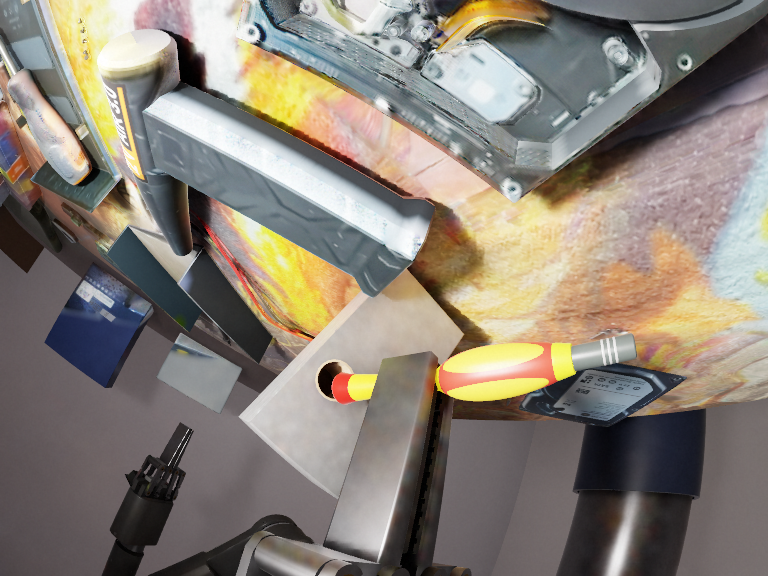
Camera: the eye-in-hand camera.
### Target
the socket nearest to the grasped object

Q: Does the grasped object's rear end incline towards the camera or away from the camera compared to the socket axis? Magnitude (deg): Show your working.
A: Leading end at (341, 388)
50 mm back along its center line: (448, 379)
If it were straight, that would be at (404, 380)
The difference has a component of 51.9 px away from the camera
At about 2.62 px/mm, that's 51.9 / 2.62 = 19.8 mm
Its rear end leans asin(19.8 / 50) = 23° that way, so its leading end points towards the camera
Final answer: away, 23 degrees

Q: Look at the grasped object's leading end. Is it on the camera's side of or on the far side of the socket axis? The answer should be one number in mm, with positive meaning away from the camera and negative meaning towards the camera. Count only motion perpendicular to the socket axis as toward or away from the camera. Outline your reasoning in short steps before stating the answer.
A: Leading end at (341, 388), socket at (335, 380)
Gap along the axis ≈ 6.4 mm
Pushed straight in, it lands at (335, 389)
Its miss has a component of 1.1 px towards the camera
Scale that way ≈ 2.16 px/mm
Offset = 1.1 / 2.16 = 0.5 mm
Final answer: -0.5
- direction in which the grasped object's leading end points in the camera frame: [-0.78, 0.23, 0.58]
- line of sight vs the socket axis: 21 degrees
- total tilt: 23 degrees
